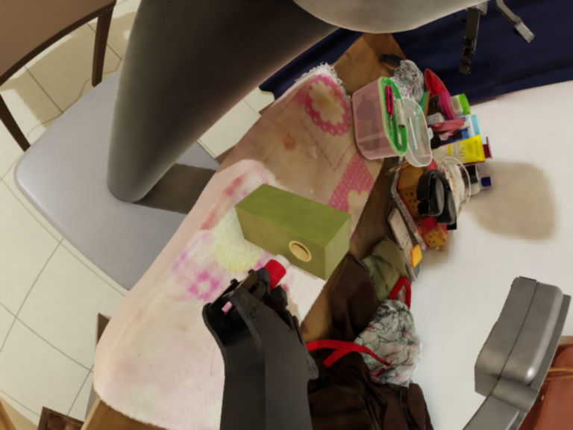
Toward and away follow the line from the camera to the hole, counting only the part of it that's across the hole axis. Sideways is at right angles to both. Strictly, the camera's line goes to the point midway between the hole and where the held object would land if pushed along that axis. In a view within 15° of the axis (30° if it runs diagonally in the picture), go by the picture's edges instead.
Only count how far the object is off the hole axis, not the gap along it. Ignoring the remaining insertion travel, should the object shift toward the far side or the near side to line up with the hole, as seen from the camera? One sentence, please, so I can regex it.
It should shift toward the near side.
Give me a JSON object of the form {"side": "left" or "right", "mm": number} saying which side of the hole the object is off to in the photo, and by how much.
{"side": "left", "mm": 5}
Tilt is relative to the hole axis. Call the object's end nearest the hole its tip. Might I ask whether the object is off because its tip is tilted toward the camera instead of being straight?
Yes
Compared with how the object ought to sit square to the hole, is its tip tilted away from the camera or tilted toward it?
Toward it
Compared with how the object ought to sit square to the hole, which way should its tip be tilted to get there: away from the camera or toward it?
Away from the camera
